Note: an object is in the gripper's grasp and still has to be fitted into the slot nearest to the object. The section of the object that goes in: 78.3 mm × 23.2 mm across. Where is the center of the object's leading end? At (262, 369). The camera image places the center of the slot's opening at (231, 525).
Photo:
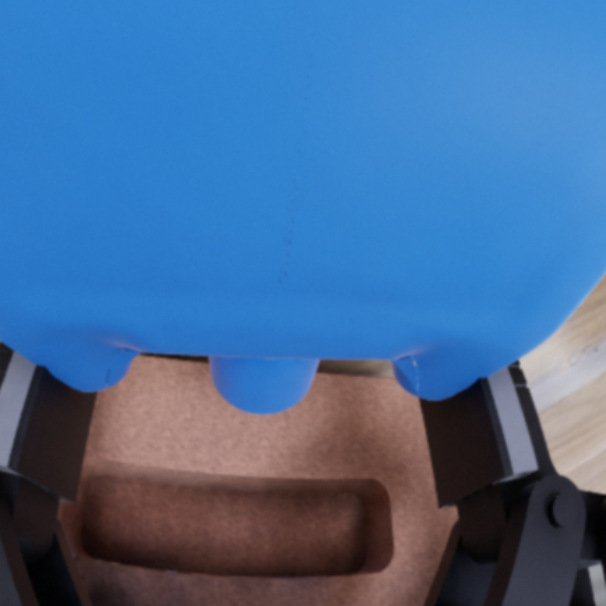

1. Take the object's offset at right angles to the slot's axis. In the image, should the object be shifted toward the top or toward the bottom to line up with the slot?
Toward the bottom
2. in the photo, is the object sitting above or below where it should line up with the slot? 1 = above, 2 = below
1
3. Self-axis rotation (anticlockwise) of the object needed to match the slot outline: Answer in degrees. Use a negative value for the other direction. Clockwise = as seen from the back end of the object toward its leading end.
-1
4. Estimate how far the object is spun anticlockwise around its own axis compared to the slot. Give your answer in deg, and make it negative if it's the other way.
1
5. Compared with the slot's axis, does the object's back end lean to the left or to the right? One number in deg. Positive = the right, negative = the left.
-5
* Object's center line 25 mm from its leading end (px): (272, 277)
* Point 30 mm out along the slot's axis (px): (245, 506)
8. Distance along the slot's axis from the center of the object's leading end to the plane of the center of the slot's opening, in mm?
Can't tell exactly when looking along the axis: about 24 to 35 mm. A look from the side would settle it.
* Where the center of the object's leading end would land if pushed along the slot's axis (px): (244, 427)
